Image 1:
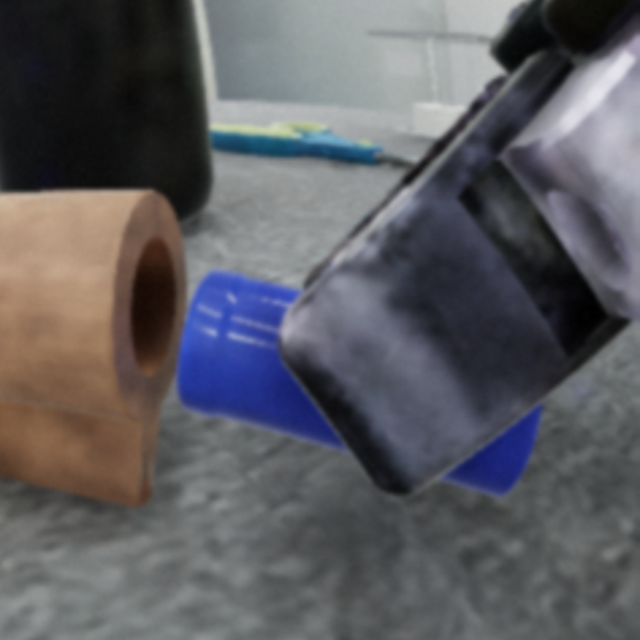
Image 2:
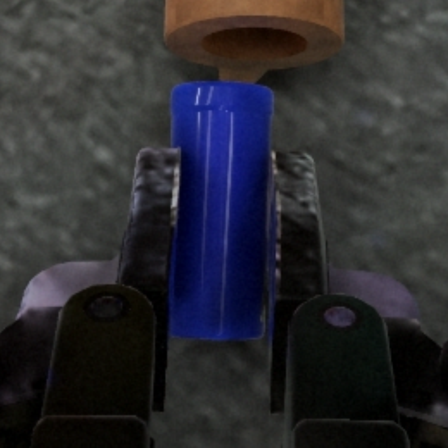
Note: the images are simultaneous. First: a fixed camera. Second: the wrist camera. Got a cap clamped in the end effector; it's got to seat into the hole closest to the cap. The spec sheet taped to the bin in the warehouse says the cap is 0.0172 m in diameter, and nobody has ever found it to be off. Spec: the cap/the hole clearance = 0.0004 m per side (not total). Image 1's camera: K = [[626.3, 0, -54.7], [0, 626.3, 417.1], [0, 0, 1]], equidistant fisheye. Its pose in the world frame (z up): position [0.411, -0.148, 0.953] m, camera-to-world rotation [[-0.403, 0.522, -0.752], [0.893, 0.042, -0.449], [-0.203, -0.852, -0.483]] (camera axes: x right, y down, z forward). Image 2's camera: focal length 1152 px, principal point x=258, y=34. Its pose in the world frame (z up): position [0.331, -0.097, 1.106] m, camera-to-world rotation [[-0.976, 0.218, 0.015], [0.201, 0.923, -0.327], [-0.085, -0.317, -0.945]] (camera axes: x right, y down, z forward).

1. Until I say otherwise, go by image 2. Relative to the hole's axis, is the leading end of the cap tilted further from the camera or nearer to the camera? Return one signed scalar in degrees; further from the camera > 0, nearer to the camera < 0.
-7

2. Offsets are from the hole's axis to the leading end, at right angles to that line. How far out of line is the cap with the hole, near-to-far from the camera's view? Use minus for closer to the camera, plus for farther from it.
+2.0 mm

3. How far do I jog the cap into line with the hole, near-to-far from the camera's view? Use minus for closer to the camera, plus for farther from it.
-2.0 mm
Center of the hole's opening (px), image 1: x=155, y=306
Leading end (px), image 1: x=197, y=338
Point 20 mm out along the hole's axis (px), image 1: x=308, y=321
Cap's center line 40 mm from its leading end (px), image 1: x=516, y=427
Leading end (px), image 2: x=222, y=88
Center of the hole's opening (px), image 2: x=254, y=44
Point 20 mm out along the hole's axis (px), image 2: x=253, y=161
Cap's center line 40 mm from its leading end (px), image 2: x=215, y=334
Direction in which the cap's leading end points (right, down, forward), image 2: [0.02, -0.98, 0.20]
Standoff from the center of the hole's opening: 7.1 mm
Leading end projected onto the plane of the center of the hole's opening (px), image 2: x=223, y=47
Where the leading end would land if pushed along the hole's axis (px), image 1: x=142, y=333
